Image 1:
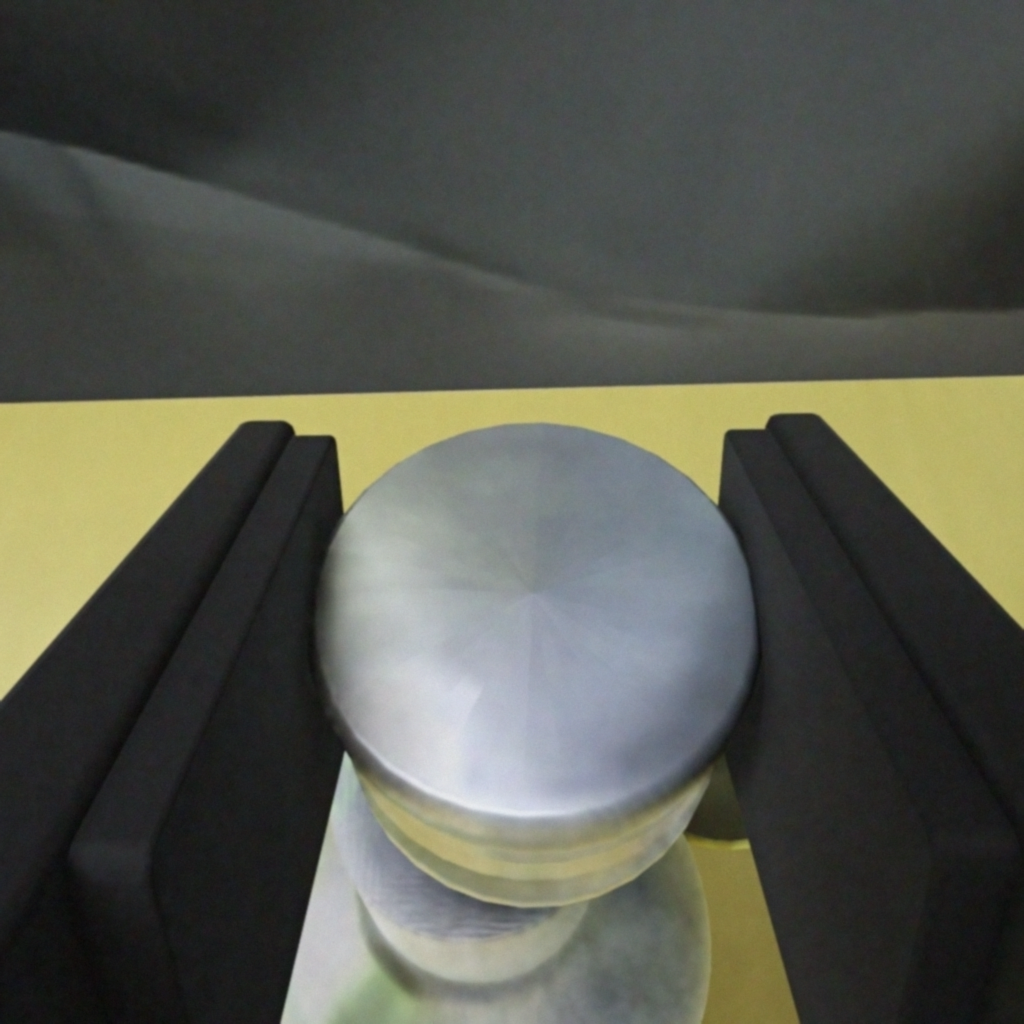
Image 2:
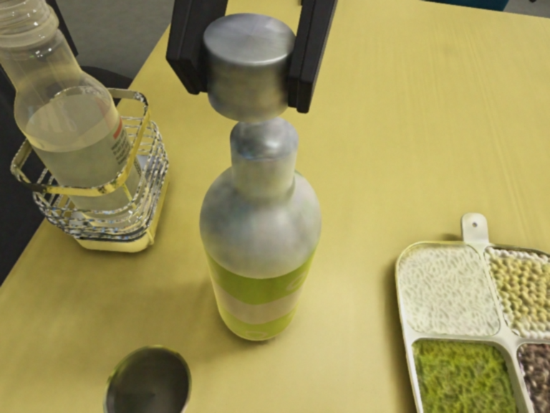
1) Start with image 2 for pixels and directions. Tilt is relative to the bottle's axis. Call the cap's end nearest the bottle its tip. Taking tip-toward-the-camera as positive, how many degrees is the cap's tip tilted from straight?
2 degrees
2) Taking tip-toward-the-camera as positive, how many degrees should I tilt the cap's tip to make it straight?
-2 degrees
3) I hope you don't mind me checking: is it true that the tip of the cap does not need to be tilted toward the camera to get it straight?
Yes
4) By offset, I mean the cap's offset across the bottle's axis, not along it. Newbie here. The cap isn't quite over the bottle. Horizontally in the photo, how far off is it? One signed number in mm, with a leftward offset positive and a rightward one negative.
+6 mm
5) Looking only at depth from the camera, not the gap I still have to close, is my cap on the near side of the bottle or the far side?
It's on the far side.
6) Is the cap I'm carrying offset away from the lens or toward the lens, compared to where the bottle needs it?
It's offset away from the lens.
